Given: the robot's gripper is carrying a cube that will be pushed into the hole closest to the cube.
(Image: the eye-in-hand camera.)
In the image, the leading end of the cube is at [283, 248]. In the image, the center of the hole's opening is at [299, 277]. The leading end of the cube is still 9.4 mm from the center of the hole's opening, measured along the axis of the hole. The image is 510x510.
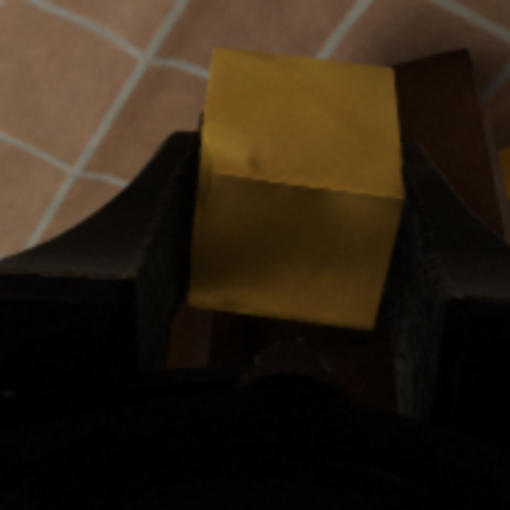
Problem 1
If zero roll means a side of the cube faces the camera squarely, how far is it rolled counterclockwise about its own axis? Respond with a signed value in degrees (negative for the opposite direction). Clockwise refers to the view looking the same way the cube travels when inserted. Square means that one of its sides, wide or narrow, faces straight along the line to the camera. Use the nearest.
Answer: 6
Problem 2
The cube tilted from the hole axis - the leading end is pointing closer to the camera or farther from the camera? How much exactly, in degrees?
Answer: farther, 10°
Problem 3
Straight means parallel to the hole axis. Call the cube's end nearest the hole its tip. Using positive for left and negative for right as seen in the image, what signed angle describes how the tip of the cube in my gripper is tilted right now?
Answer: 24°
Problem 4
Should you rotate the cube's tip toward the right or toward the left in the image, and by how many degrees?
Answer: Toward the right, 24°
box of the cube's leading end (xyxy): [187, 176, 373, 332]
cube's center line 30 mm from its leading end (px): [302, 135]
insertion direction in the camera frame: [0.37, 0.76, 0.54]
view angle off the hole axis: 44°
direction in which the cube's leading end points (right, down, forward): [-0.07, 0.79, 0.61]
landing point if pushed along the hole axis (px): [298, 279]
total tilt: 26°
